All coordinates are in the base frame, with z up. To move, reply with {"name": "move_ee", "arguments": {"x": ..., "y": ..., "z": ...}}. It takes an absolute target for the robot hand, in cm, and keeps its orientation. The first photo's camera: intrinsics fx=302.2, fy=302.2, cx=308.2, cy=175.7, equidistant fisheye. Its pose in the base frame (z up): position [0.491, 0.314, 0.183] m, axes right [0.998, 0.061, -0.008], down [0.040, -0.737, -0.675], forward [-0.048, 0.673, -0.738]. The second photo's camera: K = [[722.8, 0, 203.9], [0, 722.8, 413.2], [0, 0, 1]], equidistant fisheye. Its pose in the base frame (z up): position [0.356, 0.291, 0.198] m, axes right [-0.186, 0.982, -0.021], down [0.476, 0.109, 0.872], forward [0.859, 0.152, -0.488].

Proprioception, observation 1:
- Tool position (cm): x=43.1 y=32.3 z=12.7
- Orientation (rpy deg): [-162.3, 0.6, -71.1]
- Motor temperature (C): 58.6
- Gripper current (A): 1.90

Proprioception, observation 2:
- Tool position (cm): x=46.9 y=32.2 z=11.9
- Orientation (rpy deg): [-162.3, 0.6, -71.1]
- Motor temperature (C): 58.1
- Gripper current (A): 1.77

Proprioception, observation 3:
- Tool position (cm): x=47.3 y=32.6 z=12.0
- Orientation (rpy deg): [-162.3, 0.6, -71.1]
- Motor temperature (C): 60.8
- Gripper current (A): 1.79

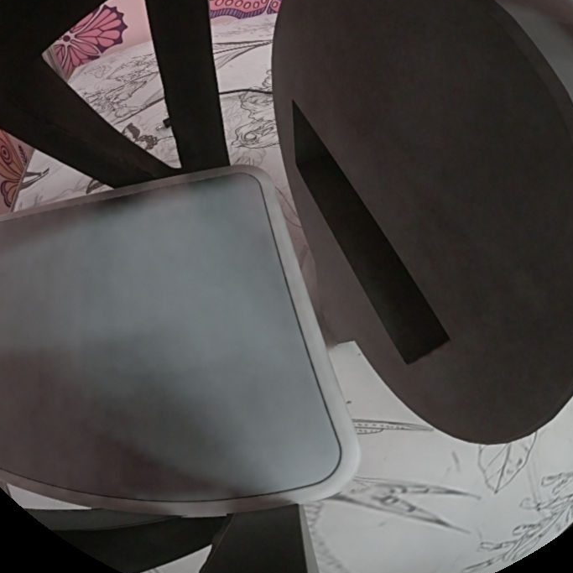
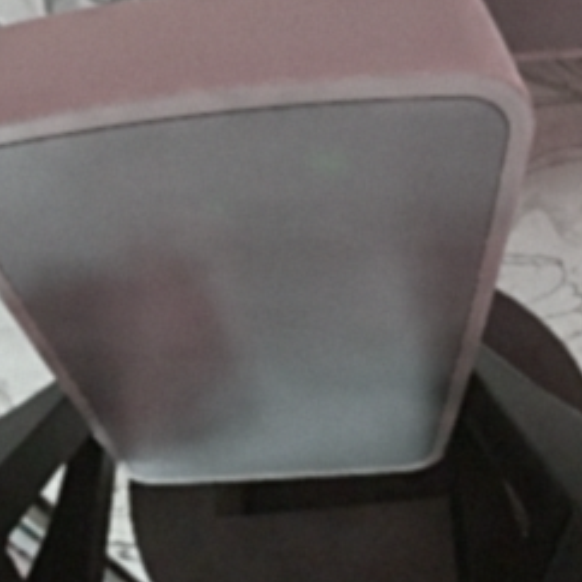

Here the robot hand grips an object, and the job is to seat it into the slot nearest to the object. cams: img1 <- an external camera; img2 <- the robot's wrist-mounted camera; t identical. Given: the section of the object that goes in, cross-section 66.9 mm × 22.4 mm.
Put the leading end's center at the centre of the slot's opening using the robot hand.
{"name": "move_ee", "arguments": {"x": 48.1, "y": 34.9, "z": 11.8}}
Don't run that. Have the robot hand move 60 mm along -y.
{"name": "move_ee", "arguments": {"x": 47.3, "y": 26.6, "z": 12.0}}
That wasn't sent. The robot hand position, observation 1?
x=43.1 y=32.3 z=12.7
